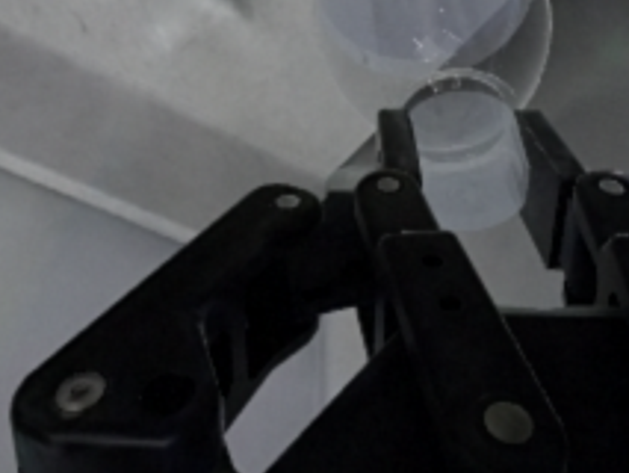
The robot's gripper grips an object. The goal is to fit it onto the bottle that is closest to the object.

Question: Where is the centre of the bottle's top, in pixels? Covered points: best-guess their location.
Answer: [454, 126]

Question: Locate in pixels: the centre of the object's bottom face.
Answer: [457, 136]

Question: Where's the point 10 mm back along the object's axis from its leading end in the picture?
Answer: [463, 166]

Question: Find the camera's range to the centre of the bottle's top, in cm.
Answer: 17.2 cm

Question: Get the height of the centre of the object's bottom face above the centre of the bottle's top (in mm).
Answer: 2

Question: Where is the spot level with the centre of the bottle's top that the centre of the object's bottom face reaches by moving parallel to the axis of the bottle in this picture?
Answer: [456, 131]

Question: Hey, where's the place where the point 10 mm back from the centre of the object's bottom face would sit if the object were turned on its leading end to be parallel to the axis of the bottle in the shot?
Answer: [464, 165]

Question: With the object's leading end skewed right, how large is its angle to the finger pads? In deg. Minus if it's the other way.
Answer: 0.3

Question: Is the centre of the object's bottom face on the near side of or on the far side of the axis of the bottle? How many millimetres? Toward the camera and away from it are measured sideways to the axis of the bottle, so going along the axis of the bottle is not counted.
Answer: 2 mm to the far side

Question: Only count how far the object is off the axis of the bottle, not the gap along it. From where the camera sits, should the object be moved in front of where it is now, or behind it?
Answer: in front
